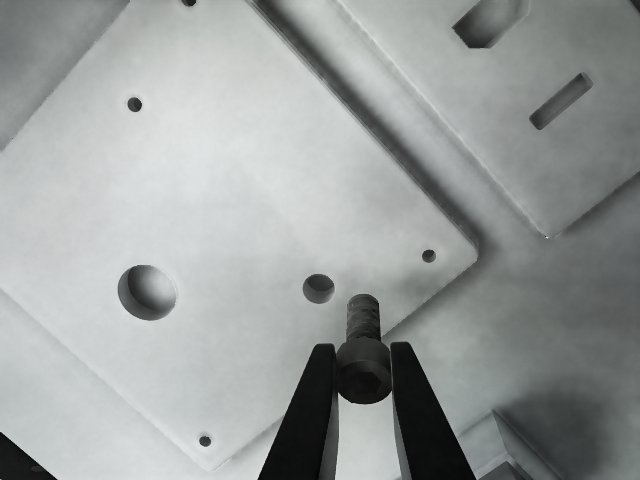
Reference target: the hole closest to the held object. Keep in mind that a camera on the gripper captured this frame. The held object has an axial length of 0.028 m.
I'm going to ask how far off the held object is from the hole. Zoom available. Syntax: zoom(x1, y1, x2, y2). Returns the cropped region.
zoom(250, 220, 450, 420)
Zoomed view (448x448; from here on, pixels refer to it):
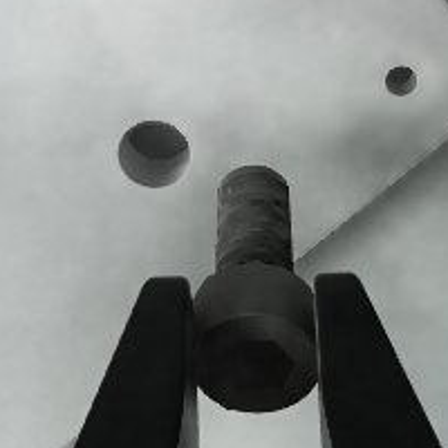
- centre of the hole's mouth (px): (154, 154)
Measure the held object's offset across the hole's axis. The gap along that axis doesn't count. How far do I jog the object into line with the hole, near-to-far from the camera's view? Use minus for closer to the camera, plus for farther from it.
+3 mm
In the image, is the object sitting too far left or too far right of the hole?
Right
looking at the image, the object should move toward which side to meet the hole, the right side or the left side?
the left side
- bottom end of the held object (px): (253, 191)
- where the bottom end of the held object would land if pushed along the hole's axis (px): (253, 145)
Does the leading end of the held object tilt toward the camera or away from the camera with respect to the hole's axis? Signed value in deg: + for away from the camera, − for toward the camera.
-12
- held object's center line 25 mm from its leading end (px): (255, 342)
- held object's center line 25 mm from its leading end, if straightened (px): (252, 295)
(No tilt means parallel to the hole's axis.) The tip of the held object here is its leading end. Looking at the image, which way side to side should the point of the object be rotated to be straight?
Right
